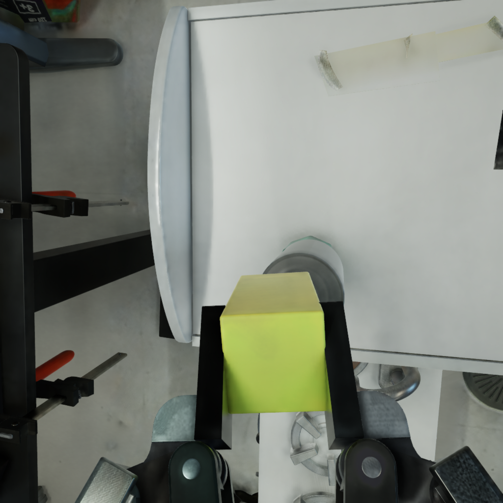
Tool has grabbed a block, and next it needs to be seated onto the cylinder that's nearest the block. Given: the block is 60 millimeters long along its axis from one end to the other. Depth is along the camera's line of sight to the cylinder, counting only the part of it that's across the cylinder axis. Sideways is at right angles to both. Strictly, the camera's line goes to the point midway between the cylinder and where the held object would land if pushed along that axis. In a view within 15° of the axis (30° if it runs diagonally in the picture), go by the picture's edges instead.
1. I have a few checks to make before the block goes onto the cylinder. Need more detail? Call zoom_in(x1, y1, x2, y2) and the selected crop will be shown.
zoom_in(190, 180, 420, 410)
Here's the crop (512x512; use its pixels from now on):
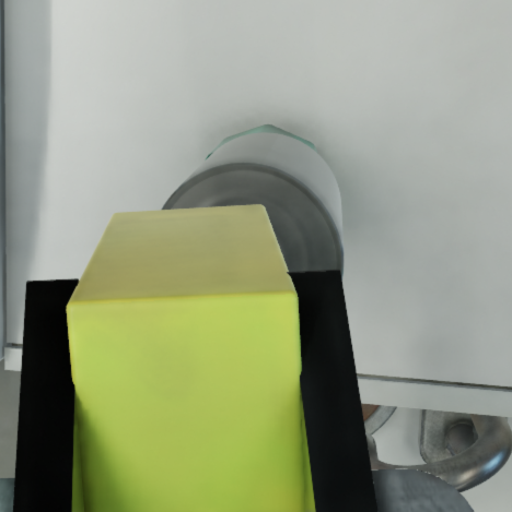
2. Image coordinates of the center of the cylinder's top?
[242, 261]
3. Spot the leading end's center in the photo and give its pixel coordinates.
[192, 282]
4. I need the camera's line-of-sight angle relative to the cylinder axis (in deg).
16
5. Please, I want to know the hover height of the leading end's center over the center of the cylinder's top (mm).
31.8
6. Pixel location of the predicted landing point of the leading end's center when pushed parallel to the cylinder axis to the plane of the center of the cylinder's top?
[214, 244]
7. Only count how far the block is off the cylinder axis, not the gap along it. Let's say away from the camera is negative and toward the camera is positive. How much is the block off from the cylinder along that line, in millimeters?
+0.9 mm
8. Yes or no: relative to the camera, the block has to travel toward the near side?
No
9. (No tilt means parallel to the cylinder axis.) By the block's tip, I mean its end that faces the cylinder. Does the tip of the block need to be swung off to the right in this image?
Yes.
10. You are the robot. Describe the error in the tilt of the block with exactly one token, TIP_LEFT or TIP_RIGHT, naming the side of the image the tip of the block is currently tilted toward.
TIP_LEFT
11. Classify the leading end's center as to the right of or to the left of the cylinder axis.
Left
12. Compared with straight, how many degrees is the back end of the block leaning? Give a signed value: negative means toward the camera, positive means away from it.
-4°
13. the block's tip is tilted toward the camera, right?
no
